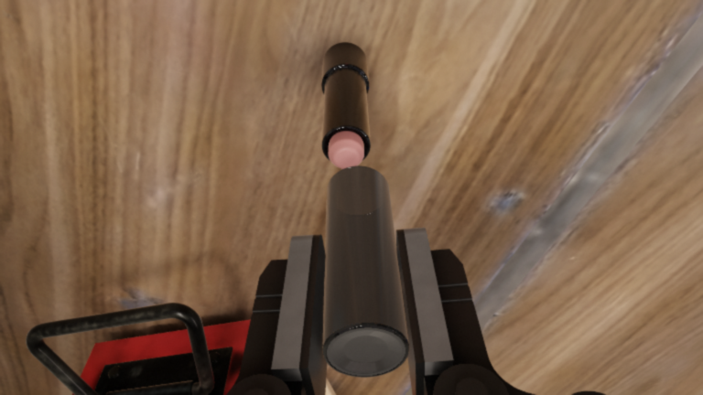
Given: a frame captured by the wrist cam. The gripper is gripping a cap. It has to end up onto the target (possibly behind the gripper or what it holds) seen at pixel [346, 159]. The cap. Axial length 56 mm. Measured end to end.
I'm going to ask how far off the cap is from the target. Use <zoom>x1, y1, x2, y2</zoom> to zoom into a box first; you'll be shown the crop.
<zoom>230, 110, 420, 300</zoom>
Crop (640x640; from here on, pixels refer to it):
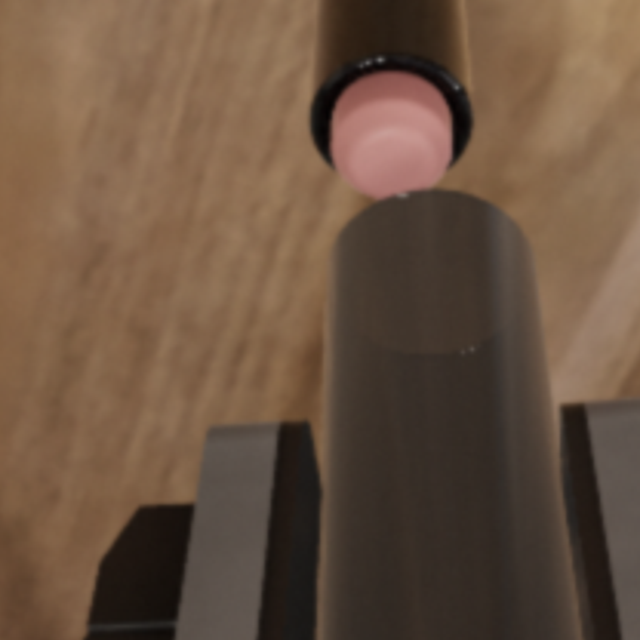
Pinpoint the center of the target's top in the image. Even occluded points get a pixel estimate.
(392, 167)
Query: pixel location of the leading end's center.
(430, 276)
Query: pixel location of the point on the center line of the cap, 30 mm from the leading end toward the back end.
(442, 516)
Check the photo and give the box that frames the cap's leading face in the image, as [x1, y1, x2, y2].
[325, 188, 534, 357]
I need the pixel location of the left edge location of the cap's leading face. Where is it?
(325, 279)
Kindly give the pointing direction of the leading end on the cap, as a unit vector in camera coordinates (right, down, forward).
[-0.02, -0.60, 0.80]
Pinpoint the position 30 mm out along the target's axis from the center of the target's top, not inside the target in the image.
(395, 389)
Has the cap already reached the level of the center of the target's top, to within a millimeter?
No
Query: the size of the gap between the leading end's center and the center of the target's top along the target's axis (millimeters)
13.5 mm
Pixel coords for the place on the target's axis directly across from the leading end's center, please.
(393, 258)
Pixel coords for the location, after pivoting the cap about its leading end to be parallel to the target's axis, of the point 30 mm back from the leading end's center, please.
(440, 533)
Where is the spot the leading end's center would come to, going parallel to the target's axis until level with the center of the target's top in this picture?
(426, 184)
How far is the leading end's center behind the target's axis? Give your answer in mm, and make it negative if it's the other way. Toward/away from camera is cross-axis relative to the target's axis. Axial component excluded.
+2.1
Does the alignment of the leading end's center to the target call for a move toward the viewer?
Yes
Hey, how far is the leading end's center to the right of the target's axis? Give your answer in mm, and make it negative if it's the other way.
+3.2
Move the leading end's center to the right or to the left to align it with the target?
Left
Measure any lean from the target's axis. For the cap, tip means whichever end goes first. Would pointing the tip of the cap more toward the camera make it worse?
No
